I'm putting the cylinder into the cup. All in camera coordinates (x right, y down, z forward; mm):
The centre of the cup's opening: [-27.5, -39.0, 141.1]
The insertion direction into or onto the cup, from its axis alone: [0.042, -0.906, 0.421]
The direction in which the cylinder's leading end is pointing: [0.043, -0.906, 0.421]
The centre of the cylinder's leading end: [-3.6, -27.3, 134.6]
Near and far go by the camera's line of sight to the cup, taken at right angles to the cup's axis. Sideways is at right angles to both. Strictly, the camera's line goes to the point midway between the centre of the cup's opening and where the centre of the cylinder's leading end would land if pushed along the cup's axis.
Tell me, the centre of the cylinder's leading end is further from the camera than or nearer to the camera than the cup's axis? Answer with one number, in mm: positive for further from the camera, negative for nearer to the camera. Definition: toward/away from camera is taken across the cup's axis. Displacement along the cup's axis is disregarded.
-5.2

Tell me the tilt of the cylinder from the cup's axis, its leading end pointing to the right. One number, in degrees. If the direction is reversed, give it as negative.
0

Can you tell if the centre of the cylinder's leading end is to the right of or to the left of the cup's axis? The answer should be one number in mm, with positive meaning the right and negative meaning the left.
+23.9
